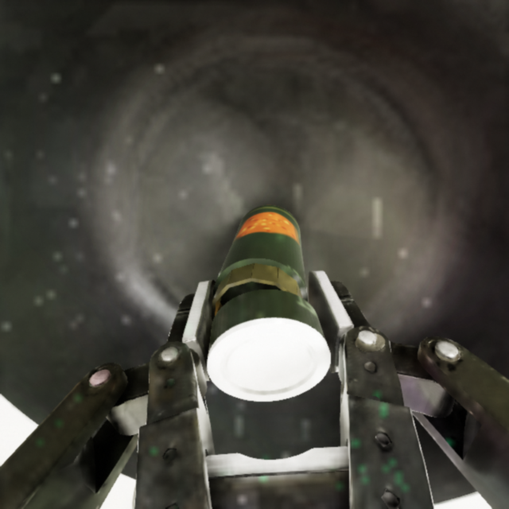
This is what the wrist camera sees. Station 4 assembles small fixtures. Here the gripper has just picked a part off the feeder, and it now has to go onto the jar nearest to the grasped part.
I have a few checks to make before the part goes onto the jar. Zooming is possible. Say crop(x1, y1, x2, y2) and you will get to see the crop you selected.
crop(170, 170, 370, 370)
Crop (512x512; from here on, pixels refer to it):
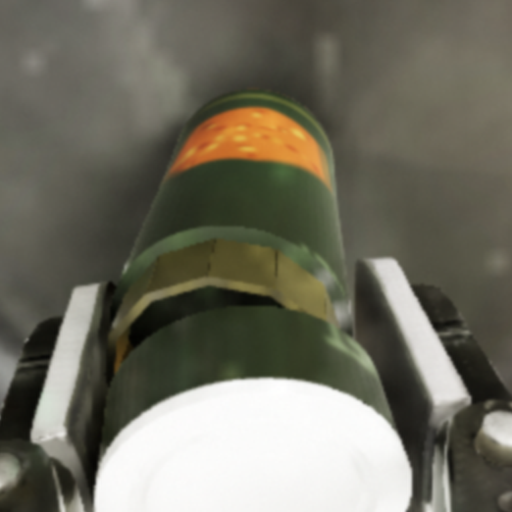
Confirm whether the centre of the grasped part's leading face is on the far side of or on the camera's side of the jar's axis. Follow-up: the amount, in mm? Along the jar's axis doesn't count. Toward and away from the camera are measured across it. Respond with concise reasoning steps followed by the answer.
Leading end at [244, 415], jar at [222, 381]
Gap along the axis ≈ 4.3 mm
Pushed straight on, it lands at [246, 395]
Its miss has a component of 9.6 px away from the camera
Scale that way ≈ 5.21 px/mm
Offset = 9.6 / 5.21 = 1.8 mm
Answer: Far side, 1.8 mm
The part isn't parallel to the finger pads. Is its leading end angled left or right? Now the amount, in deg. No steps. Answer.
Left, 1 degree
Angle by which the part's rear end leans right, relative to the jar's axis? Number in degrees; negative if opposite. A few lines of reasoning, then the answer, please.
Leading end at [244, 415]
10 mm back along its center line: [250, 473]
If it were straight, that would be at [238, 469]
The difference has a component of 12.4 px right
At about 7.68 px/mm, that's 12.4 / 7.68 = 1.6 mm
Its rear end leans asin(1.6 / 10) = 9° that way, so its leading end points left
Answer: 9
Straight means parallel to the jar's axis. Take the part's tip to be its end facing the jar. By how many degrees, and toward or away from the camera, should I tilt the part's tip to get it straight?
3 degrees, away from the camera.
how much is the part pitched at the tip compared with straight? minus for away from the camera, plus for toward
+3°
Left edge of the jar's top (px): [102, 364]
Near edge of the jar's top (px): [235, 278]
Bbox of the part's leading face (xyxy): [106, 305, 381, 505]
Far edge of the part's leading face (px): [230, 505]
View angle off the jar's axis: 41 degrees
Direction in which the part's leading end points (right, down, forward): [-0.04, -0.51, 0.86]
